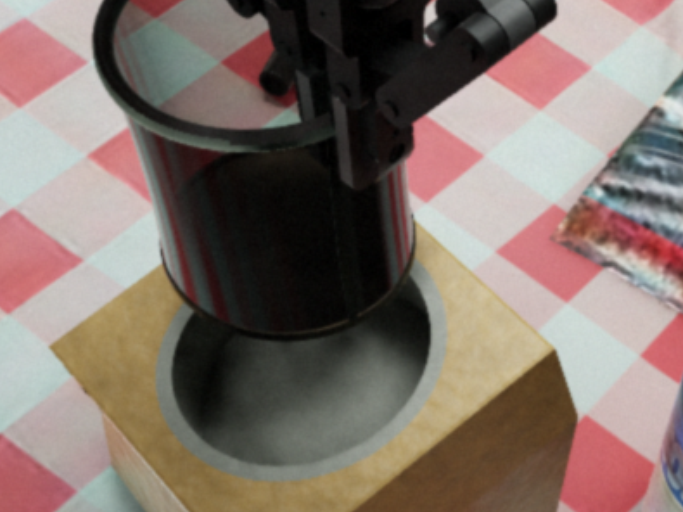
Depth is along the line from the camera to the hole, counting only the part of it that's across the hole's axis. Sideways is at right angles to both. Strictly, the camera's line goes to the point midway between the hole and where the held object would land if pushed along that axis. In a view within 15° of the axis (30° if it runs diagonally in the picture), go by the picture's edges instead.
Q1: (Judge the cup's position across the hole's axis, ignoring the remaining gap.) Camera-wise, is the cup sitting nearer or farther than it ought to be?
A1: farther
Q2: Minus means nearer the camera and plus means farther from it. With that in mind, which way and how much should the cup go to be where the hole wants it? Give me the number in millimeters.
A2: -30.6 mm
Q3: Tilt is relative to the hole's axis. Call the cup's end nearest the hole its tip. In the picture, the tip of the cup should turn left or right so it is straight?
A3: right
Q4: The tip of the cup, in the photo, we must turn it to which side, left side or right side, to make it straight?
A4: right
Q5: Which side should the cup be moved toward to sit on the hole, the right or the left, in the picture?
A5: left
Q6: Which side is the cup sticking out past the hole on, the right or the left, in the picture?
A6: right
